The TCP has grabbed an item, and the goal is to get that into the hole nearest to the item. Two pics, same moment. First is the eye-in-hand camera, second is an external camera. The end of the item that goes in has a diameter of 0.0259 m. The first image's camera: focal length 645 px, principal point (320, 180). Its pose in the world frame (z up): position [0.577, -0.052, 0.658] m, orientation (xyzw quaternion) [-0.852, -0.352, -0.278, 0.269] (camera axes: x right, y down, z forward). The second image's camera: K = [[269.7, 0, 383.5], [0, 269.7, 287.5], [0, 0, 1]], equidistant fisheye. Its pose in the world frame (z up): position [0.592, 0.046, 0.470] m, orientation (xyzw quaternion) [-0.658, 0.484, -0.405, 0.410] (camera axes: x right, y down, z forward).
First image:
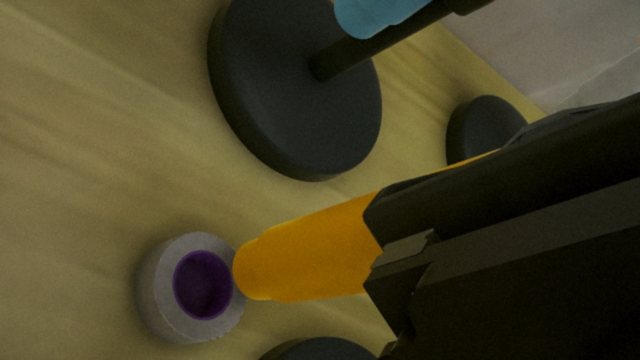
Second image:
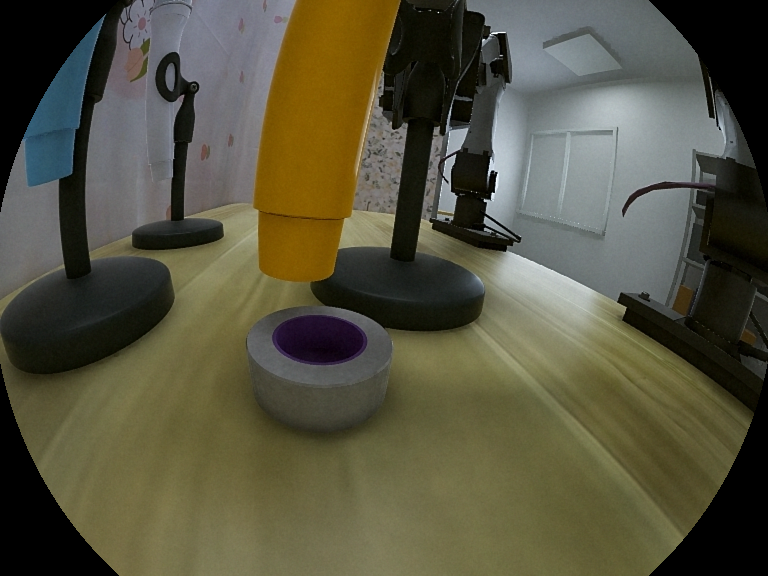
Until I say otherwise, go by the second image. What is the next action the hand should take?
Swing the item's tail end 2° left, pivoting on its leading end. Shift the item 8 mm right and 13 mm closer to the camera. Then slide it straight in.
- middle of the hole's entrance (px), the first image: (203, 284)
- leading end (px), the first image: (256, 270)
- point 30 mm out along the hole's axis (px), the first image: (246, 273)
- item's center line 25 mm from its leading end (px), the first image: (293, 261)
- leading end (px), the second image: (296, 268)
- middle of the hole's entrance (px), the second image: (319, 336)
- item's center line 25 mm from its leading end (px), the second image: (304, 190)
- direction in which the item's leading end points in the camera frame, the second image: [-0.18, 0.92, 0.34]
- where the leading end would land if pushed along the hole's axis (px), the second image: (295, 315)
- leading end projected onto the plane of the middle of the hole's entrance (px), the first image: (233, 276)
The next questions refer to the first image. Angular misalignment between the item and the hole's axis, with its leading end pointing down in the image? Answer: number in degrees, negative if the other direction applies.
-1
